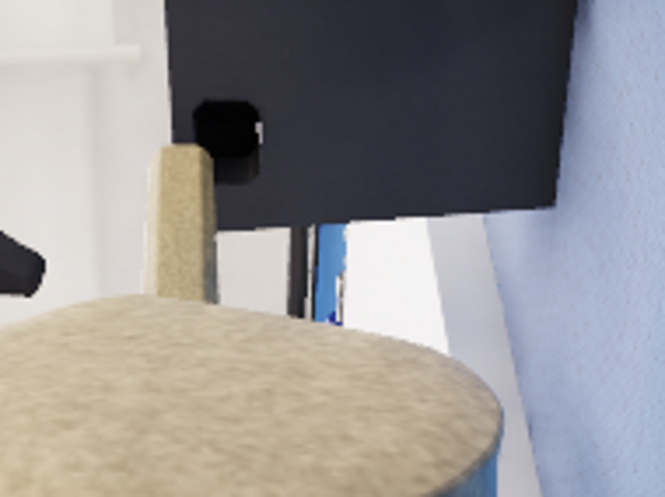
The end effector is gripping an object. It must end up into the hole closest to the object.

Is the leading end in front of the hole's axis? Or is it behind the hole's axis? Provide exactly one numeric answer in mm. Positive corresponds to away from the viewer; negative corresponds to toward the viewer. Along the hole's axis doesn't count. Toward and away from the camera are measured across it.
-5.4

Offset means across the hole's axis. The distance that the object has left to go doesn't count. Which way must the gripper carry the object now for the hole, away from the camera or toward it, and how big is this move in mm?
Away from the camera, 5.4 mm.

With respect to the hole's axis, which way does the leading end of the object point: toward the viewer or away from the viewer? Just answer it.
Away
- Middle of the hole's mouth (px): (227, 142)
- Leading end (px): (182, 189)
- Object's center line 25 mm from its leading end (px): (182, 225)
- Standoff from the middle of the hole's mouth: 25.8 mm
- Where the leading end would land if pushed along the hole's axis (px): (180, 120)
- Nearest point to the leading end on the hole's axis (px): (230, 212)
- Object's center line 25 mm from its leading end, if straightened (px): (184, 262)
